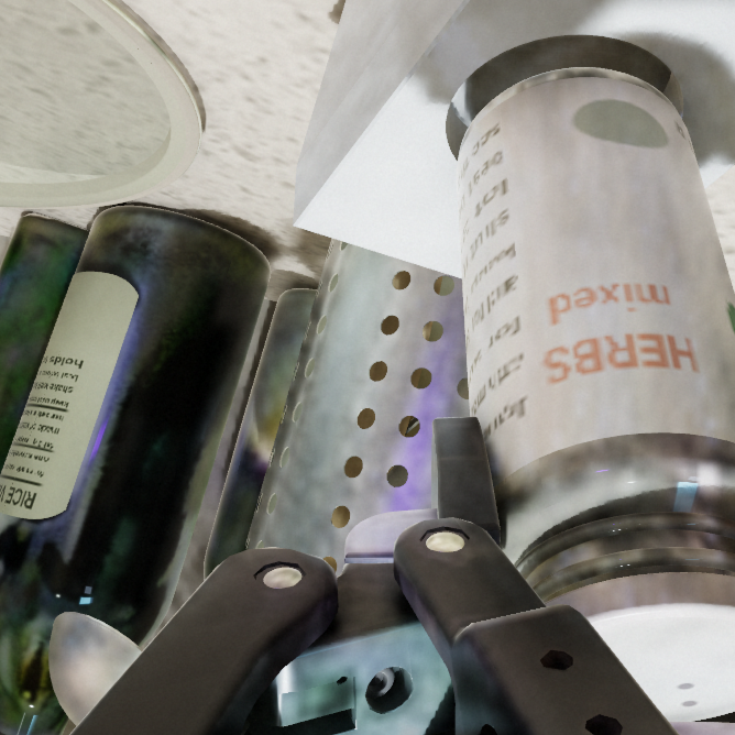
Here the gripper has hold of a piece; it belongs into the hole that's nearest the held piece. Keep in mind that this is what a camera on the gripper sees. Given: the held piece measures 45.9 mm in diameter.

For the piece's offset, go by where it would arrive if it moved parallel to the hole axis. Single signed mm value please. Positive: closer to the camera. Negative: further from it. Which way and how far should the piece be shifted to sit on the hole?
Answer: 4
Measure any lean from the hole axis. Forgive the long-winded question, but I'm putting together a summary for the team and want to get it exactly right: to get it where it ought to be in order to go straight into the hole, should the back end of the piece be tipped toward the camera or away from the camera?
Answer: Away
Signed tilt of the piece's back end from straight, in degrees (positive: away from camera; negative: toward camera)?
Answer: -7°
